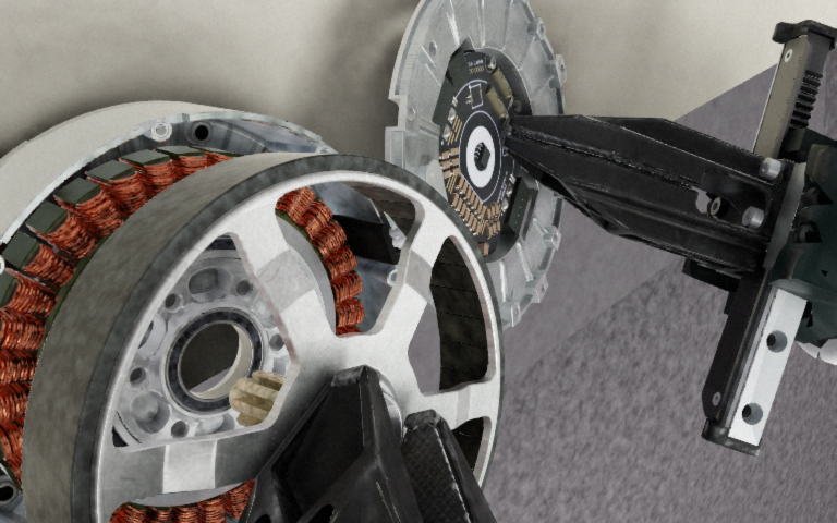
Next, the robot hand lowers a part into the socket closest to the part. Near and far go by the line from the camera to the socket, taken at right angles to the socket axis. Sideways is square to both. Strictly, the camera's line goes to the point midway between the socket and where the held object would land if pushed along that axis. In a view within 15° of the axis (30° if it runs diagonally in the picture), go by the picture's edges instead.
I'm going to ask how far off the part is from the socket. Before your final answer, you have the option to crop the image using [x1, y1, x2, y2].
[130, 263, 390, 523]
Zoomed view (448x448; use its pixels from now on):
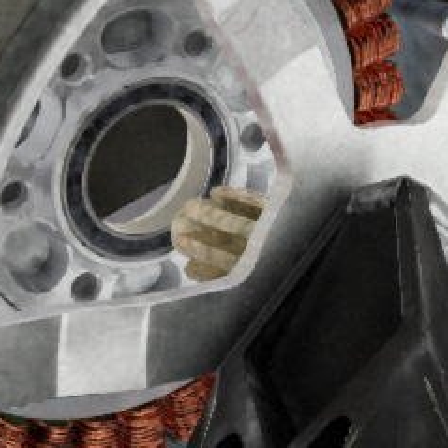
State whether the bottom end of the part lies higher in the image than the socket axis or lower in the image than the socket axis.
Lower
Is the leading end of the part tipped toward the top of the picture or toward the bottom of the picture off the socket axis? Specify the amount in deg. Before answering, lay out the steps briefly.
Leading end at (195, 227)
10 mm back along its center line: (255, 248)
If it were straight, that would be at (248, 260)
The difference has a component of 13.7 px toward the top of the picture
At about 10.47 px/mm, that's 13.7 / 10.47 = 1.3 mm
Its tail end leans asin(1.3 / 10) = 7° that way, so its leading end points toward the bottom of the picture
Answer: Down, 7 deg
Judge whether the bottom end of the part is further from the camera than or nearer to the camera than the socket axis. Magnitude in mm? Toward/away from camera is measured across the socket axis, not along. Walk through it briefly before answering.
Leading end at (195, 227), socket at (150, 170)
Gap along the axis ≈ 14.1 mm
Pushed straight in, it lands at (128, 185)
Its miss has a component of 10.6 px nearer to the camera
Scale that way ≈ 7.48 px/mm
Offset = 10.6 / 7.48 = 1.4 mm
Answer: Nearer, 1.4 mm
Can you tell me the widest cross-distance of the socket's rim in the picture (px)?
139 px
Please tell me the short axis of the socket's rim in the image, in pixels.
111 px
